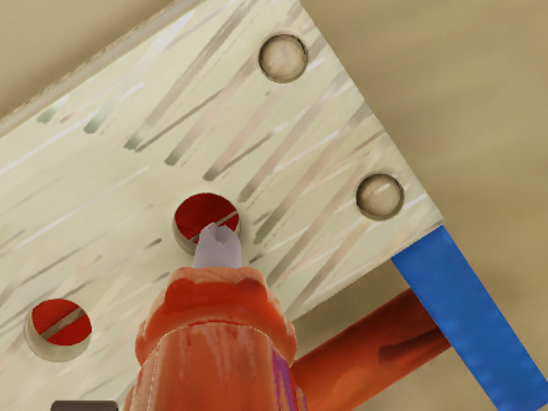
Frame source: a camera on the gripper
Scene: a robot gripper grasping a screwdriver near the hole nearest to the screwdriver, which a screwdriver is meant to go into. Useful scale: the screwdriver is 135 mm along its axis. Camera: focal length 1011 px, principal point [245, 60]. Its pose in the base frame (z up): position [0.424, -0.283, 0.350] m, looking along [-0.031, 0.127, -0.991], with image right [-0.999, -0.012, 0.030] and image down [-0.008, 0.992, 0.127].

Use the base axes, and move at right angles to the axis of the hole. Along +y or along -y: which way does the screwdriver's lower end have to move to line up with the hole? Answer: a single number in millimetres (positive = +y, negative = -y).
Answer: -1.5
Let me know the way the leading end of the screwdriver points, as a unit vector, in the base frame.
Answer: [0.00, 0.00, -1.00]
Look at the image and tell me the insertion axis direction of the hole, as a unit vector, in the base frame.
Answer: [0.00, 0.00, -1.00]
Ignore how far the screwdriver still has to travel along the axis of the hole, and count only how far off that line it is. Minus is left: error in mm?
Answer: 2.3 mm
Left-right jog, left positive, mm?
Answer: 2.3 mm
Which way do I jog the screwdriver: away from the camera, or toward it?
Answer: toward
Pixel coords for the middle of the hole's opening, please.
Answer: [206, 225]
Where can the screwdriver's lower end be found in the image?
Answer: [216, 232]
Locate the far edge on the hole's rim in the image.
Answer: [206, 258]
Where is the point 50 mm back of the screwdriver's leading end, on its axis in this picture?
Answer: [217, 320]
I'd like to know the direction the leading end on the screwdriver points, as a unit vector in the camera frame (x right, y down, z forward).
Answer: [-0.03, -0.13, 0.99]
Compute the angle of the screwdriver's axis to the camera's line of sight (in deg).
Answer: 17.1 deg
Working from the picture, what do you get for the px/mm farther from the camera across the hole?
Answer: 4.4
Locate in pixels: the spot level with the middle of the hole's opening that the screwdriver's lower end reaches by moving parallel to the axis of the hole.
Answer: [216, 232]
